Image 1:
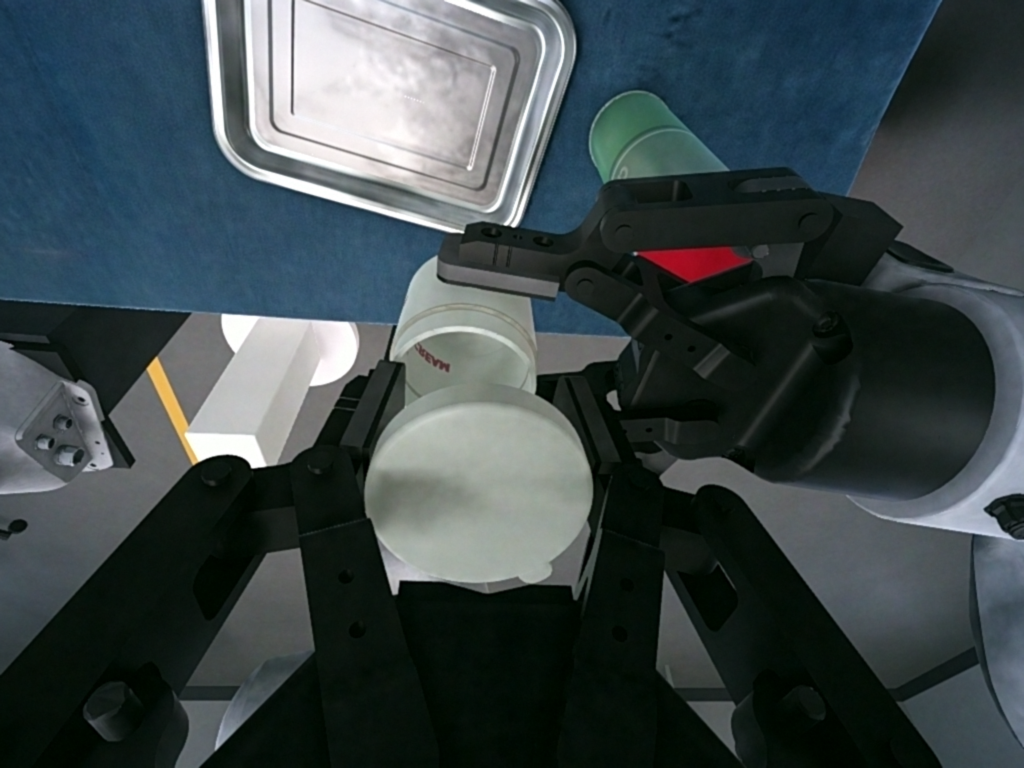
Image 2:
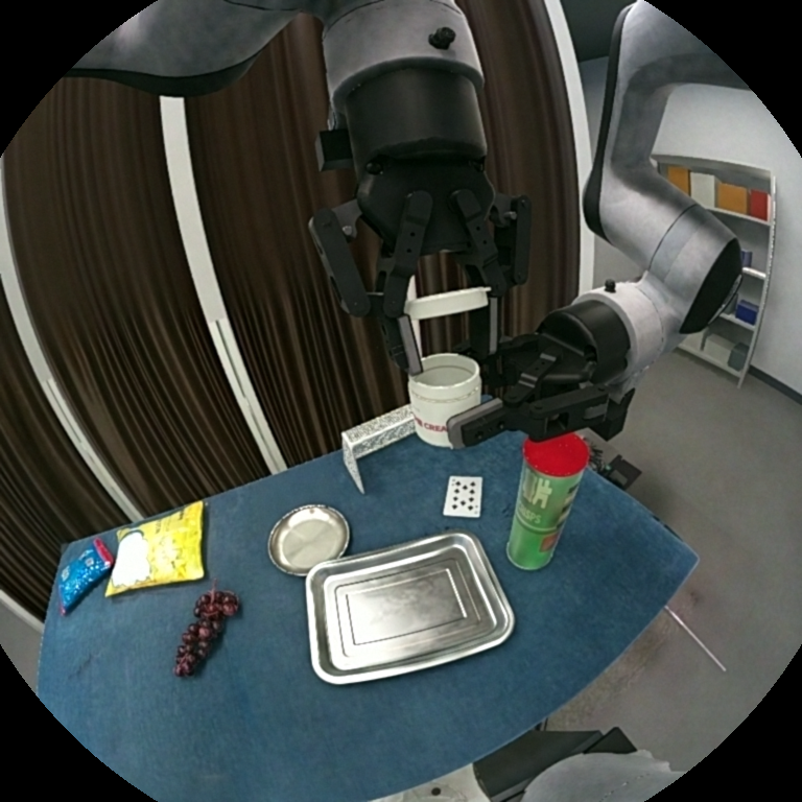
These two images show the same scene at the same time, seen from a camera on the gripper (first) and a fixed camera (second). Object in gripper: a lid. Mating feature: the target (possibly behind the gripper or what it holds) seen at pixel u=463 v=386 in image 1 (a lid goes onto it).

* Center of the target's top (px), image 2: (443, 368)
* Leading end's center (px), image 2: (444, 311)
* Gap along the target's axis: 3.62 cm
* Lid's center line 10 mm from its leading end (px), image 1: (480, 503)
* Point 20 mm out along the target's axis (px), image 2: (440, 340)
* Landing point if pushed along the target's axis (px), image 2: (449, 364)
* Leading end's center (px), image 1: (480, 476)
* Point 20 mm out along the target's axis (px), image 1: (459, 435)
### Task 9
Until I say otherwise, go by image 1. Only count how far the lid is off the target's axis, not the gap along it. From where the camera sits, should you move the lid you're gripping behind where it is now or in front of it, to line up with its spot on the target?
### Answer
Behind
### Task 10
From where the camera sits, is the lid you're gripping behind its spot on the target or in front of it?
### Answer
In front
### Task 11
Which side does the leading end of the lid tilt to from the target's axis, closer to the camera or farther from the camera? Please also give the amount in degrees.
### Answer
Farther, 15°
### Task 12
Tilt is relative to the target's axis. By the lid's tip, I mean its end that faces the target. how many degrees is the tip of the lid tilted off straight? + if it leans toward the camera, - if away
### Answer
-15°
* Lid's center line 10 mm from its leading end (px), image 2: (441, 295)
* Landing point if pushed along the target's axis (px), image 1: (483, 380)
